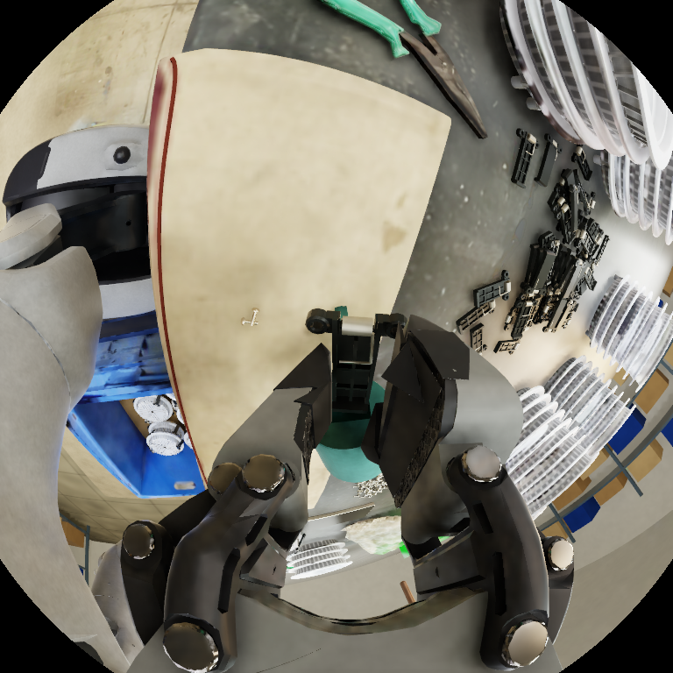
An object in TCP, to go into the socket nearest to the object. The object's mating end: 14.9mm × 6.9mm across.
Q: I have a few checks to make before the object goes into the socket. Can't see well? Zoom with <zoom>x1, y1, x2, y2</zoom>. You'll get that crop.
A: <zoom>260, 270, 430, 440</zoom>
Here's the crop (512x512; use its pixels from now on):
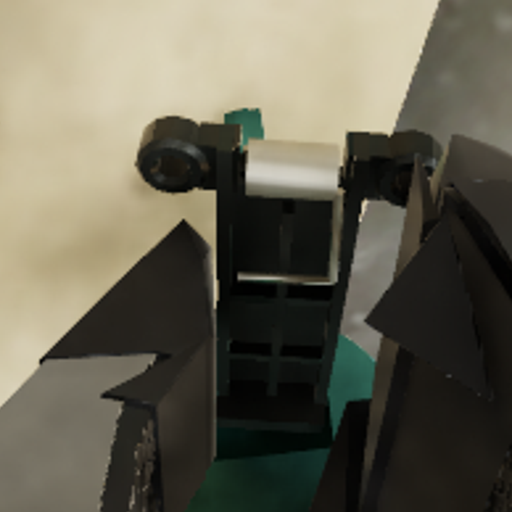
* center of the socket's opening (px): (259, 420)
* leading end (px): (270, 409)
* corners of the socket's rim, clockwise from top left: (190, 394), (325, 377), (334, 447), (189, 463)
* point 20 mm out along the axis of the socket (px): (237, 332)
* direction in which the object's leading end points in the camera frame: [-0.01, 0.70, 0.71]
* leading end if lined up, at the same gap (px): (256, 405)
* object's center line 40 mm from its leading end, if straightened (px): (220, 193)
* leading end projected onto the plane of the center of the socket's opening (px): (273, 423)
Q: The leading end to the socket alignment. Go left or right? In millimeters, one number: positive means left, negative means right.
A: 2
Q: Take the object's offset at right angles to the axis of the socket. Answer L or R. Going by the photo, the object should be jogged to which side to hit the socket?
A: L
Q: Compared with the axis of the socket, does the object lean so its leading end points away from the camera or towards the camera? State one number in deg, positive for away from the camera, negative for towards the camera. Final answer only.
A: 6
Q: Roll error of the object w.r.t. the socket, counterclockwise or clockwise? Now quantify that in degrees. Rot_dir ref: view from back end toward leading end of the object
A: clockwise, 6°
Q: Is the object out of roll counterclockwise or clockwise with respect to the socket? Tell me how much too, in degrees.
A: clockwise, 6°
